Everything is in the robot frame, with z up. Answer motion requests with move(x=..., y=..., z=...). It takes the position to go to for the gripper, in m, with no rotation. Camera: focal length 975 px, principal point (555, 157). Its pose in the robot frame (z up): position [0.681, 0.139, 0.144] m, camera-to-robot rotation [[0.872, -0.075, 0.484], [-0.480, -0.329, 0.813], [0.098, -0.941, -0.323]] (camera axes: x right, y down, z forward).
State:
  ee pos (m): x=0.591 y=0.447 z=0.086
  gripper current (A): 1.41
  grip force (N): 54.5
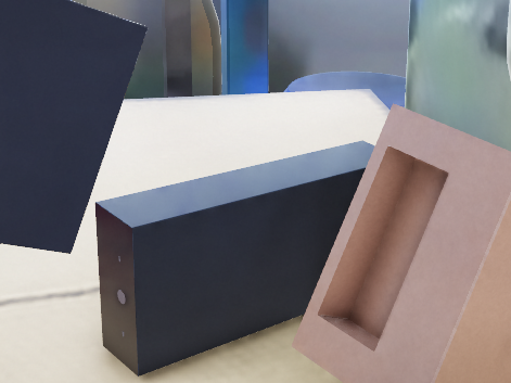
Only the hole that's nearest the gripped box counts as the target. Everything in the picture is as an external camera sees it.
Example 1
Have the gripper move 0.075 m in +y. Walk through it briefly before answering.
Now at x=0.591 y=0.447 z=0.086
Move by x=0.000 y=0.075 z=0.000
x: 0.591 + 0.000 = 0.591
y: 0.447 + 0.075 = 0.522
z: 0.086 + 0.000 = 0.086
Answer: move(x=0.591, y=0.522, z=0.086)

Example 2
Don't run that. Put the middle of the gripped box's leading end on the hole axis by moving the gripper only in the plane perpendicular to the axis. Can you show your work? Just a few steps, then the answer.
Now at x=0.591 y=0.447 z=0.086
Move by x=0.000 y=-0.015 z=-0.011
x: 0.591 + 0.000 = 0.591
y: 0.447 - 0.015 = 0.432
z: 0.086 - 0.011 = 0.075
Answer: move(x=0.591, y=0.432, z=0.075)
